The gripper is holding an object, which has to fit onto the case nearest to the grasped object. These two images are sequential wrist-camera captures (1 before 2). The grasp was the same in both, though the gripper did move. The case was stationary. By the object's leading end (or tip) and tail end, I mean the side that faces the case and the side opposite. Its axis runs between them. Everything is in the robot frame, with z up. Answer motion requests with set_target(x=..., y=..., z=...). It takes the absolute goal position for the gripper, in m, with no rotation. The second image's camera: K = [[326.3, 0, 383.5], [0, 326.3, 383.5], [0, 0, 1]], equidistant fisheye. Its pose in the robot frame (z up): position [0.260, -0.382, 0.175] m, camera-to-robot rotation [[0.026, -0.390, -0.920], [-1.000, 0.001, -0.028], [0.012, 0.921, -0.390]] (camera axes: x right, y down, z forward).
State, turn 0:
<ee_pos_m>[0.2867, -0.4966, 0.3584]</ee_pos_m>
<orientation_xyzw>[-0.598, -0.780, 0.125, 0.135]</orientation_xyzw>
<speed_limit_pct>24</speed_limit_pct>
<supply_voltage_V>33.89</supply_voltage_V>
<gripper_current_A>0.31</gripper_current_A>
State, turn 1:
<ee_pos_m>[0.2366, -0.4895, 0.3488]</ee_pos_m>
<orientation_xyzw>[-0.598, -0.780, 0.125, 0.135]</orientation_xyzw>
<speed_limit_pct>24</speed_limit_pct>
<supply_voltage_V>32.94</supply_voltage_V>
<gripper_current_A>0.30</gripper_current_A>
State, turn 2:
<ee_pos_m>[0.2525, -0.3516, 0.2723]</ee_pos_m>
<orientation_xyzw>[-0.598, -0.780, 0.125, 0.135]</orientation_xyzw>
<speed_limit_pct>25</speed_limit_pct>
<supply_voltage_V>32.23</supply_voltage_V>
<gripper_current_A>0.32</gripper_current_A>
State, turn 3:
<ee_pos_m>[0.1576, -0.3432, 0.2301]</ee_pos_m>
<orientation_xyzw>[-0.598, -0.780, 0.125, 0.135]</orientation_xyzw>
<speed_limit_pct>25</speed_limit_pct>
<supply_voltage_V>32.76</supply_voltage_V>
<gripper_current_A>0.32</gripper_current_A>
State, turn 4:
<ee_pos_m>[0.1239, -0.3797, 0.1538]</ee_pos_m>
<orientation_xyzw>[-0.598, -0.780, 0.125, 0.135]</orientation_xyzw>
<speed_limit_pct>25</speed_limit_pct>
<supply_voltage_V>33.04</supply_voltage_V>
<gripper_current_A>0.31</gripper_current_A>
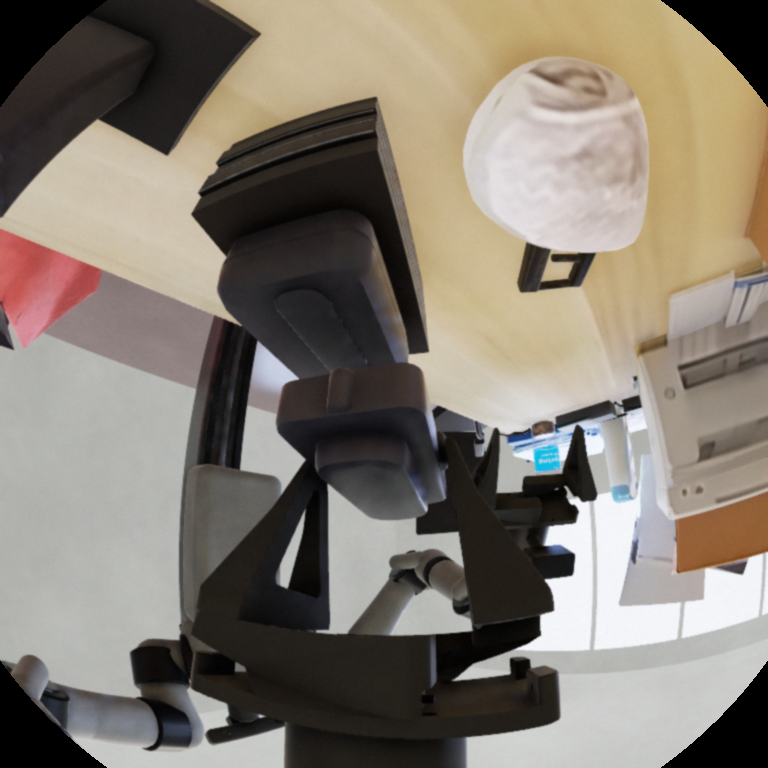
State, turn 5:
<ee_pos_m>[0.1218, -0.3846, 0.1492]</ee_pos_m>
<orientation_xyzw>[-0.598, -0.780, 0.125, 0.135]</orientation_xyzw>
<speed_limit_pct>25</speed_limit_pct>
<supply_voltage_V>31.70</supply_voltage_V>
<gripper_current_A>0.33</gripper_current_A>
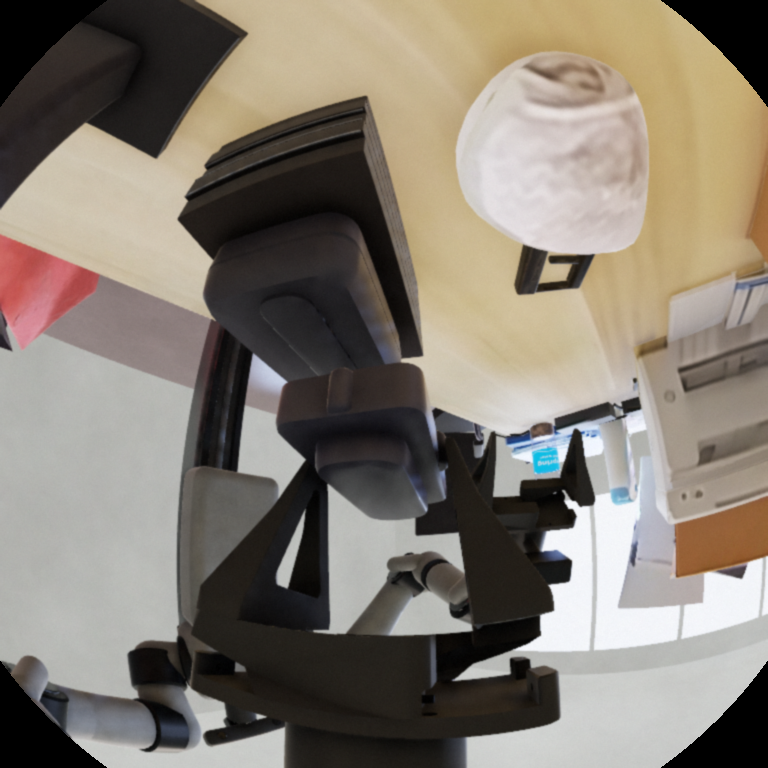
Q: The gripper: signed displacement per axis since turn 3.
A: [-0.0358, -0.0414, -0.0809]
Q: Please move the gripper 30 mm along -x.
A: set_target(x=0.0918, y=-0.3846, z=0.1492)
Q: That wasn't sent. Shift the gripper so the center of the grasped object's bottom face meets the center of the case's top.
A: set_target(x=0.1215, y=-0.3571, z=0.1082)
